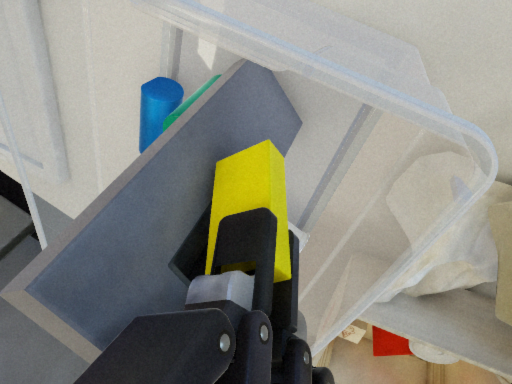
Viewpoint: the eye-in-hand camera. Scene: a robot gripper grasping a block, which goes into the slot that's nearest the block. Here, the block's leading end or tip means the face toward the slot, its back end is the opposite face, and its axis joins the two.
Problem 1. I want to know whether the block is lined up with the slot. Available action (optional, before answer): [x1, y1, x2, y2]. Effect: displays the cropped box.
[70, 110, 310, 350]
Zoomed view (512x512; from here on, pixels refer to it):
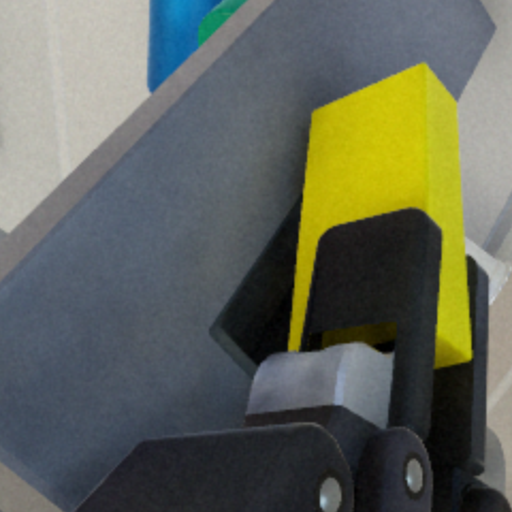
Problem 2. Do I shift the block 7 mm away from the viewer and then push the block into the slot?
No. Swing the block's back end 4 deg toward the bottom of the picture and 12 deg toward the viewer, pivoting on its leading end. Twist it 19 deg clockwise, as seen from its back end. Then make that move, and slide it straight in.
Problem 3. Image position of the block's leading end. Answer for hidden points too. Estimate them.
(320, 240)
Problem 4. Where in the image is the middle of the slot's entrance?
(322, 239)
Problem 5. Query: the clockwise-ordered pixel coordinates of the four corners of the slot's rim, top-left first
(356, 117), (400, 177), (281, 391), (217, 324)
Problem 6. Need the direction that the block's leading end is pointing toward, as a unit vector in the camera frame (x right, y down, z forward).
[-0.85, 0.32, 0.42]
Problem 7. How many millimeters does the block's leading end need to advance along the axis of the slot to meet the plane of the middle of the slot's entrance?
6 mm
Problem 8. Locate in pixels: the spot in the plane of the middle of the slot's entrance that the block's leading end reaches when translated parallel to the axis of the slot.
(299, 245)
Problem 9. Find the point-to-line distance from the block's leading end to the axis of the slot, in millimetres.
7 mm
